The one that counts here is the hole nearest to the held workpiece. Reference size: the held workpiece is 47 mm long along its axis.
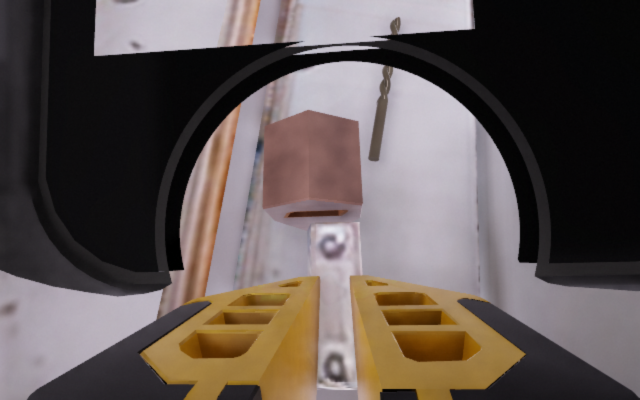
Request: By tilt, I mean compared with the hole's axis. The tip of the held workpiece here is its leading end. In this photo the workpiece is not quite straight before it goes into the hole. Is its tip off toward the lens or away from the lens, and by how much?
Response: Away from the lens, 6°
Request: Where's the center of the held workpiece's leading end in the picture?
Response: x=332, y=223
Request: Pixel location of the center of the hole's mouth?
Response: x=314, y=213
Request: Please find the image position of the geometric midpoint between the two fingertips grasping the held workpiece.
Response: x=334, y=292
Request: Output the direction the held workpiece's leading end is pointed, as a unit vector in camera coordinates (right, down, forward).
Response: [-0.02, -0.93, 0.36]
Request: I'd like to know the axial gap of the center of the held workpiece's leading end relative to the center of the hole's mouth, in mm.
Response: 3.1 mm
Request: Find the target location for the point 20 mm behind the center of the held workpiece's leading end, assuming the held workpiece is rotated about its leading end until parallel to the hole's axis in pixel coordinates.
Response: x=334, y=288
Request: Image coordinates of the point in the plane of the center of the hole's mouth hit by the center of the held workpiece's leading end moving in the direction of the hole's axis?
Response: x=332, y=213
